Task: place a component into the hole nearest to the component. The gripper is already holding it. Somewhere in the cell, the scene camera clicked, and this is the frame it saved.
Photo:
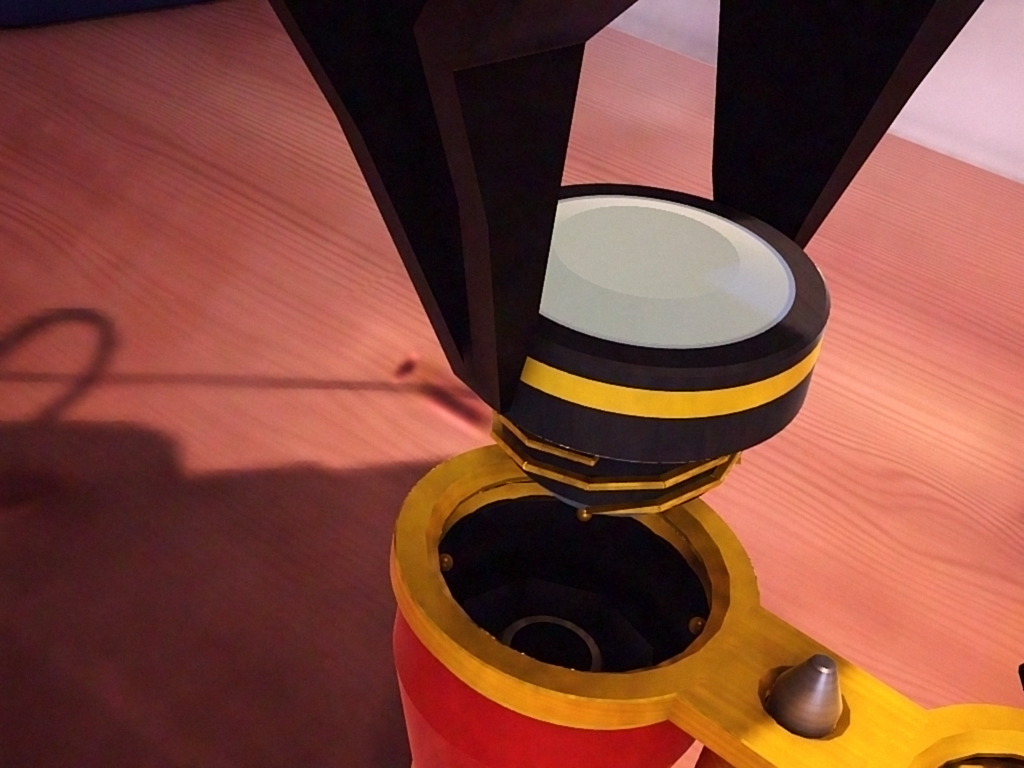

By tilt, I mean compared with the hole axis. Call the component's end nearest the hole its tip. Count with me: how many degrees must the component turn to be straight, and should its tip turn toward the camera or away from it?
3 degrees, toward the camera.
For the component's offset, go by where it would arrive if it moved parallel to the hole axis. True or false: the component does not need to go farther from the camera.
True
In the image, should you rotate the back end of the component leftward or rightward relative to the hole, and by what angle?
Rightward, 5°
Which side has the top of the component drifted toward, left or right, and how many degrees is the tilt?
Left, 5°
